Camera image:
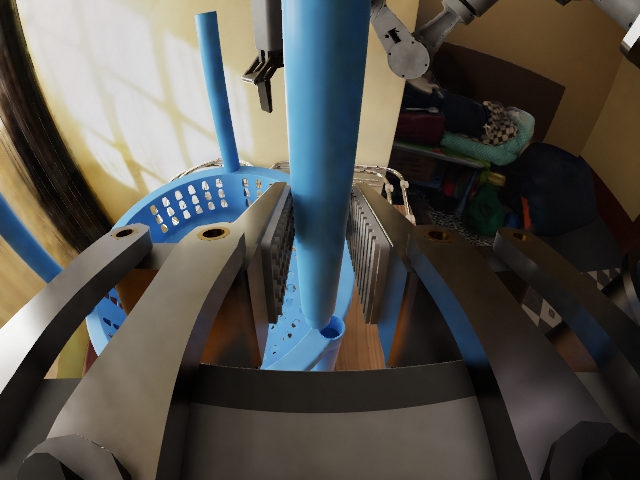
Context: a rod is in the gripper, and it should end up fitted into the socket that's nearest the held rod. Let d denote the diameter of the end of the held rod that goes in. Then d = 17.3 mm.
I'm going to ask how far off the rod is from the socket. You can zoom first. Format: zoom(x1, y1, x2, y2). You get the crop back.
zoom(280, 270, 380, 370)
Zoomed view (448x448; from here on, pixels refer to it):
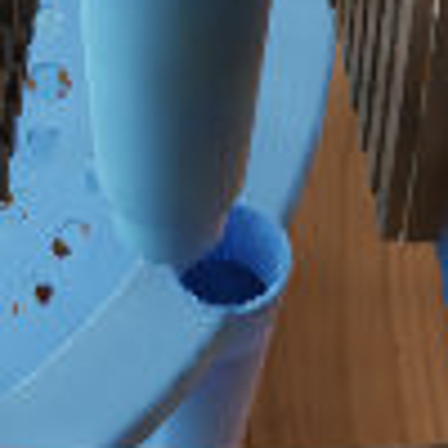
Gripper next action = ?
Move the rod 9.8 mm to the right and 6.0 mm further from the camera. Then guide it straight in.
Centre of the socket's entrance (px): [227, 254]
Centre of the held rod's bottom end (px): [170, 216]
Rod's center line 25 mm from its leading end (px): [172, 143]
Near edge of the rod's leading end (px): [165, 267]
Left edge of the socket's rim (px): [172, 250]
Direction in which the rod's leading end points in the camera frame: [-0.02, 0.64, 0.77]
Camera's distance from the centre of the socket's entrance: 22.3 cm
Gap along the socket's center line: 29.2 mm
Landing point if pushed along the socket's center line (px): [168, 282]
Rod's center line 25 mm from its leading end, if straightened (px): [172, 143]
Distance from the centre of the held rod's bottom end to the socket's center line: 11.5 mm
